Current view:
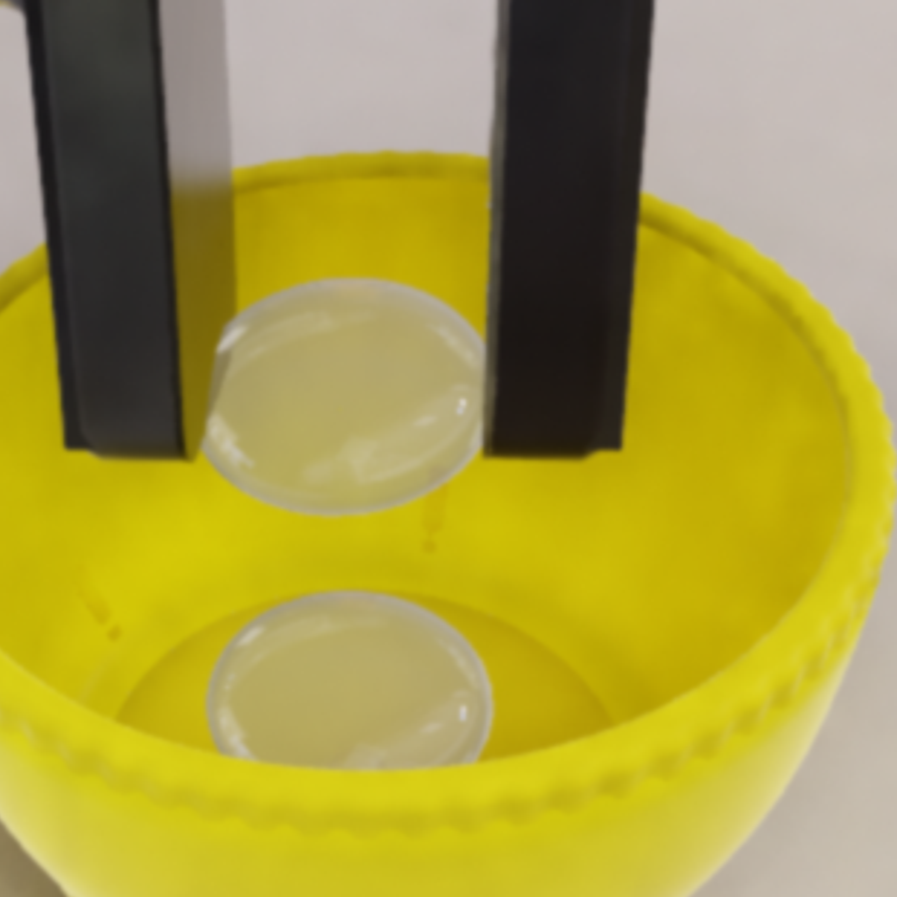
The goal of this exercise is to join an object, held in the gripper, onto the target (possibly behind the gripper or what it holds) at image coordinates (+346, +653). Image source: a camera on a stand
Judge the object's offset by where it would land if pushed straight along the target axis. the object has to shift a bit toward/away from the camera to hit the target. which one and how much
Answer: toward, 2 mm
